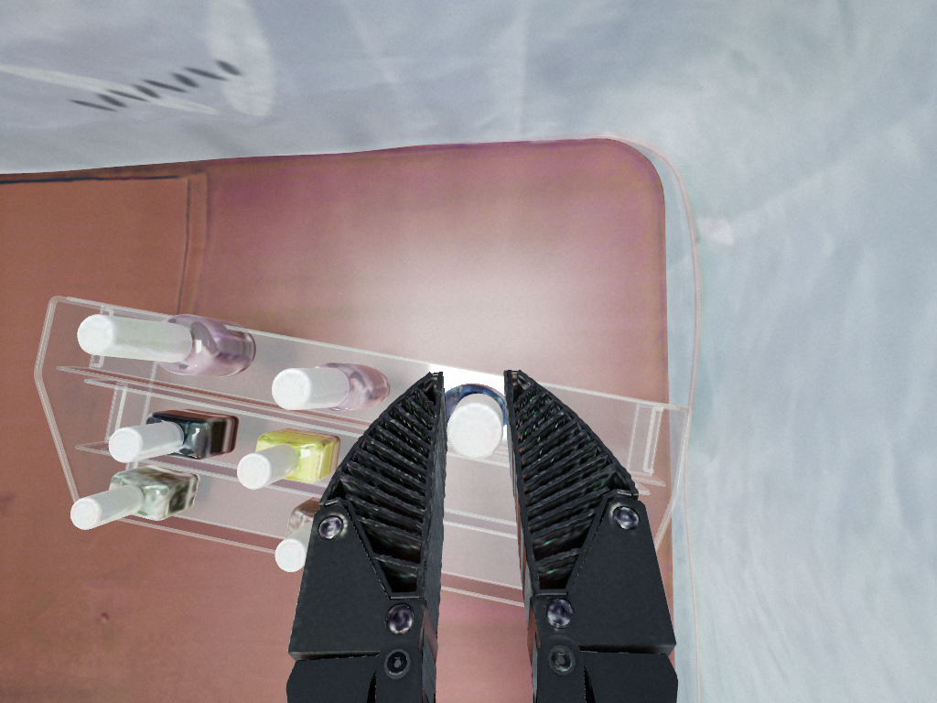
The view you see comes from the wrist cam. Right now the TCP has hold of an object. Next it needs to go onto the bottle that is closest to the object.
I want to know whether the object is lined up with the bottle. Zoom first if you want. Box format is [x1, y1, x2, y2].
[440, 370, 540, 470]
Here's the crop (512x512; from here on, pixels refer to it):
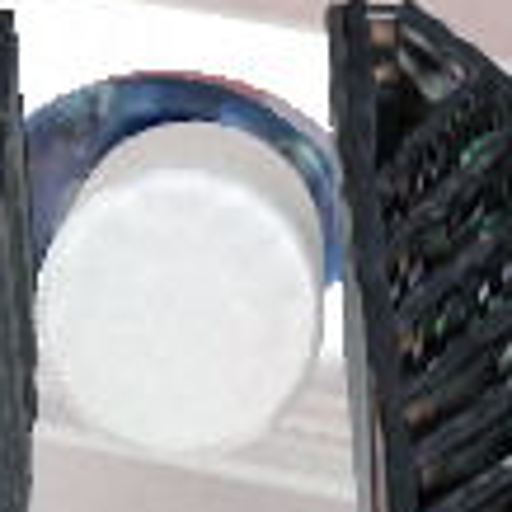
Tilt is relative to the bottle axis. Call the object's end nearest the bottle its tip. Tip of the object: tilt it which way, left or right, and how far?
2° to the right
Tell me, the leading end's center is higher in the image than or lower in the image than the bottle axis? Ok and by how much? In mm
Lower, 0.1 mm
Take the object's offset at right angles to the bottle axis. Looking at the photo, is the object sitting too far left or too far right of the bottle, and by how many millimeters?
Too far right, 3.9 mm
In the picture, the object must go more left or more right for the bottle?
More left
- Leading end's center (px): (194, 249)
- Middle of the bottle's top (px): (139, 246)
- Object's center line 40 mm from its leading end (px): (181, 307)
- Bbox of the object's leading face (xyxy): [67, 121, 322, 378]
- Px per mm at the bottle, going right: 14.6
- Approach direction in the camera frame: [0.06, 0.06, 1.00]
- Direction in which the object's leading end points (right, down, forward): [0.04, 0.06, 1.00]
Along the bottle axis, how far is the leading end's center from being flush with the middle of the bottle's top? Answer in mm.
Can't tell exactly from nearly end-on: roughly 0 to 11 mm. A look from the side would help.
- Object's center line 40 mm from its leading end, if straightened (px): (160, 309)
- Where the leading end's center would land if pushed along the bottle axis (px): (195, 248)
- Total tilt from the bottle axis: 2°
